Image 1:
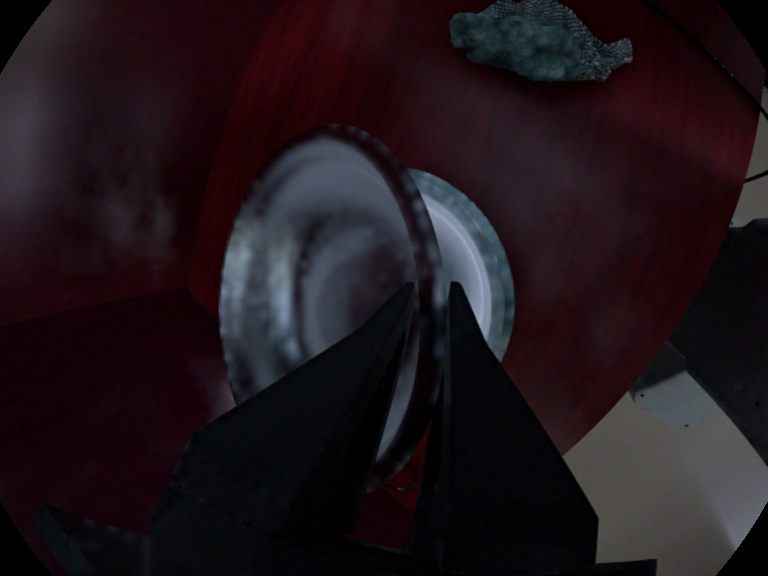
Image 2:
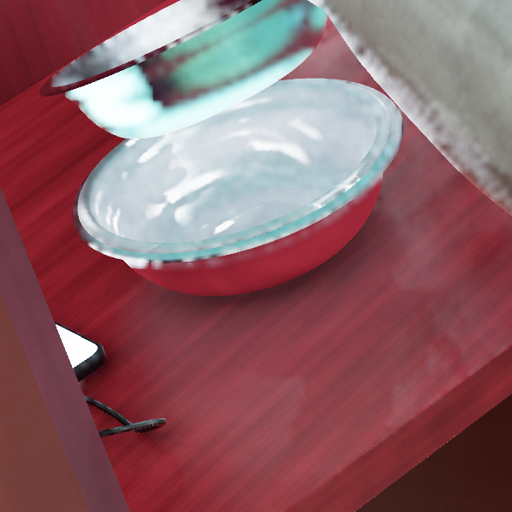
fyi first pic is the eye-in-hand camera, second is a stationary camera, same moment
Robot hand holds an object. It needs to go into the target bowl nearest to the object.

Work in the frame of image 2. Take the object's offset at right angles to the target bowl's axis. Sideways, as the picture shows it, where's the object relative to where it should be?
Too far right

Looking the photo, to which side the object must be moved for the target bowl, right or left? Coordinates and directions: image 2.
Left

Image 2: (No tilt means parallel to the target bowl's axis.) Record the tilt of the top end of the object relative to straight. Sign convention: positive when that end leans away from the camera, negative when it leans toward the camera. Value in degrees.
16°

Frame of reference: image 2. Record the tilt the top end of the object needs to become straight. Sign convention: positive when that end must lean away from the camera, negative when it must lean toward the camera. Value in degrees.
-16°

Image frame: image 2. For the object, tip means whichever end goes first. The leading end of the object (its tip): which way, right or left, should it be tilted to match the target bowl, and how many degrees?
Left, 8°
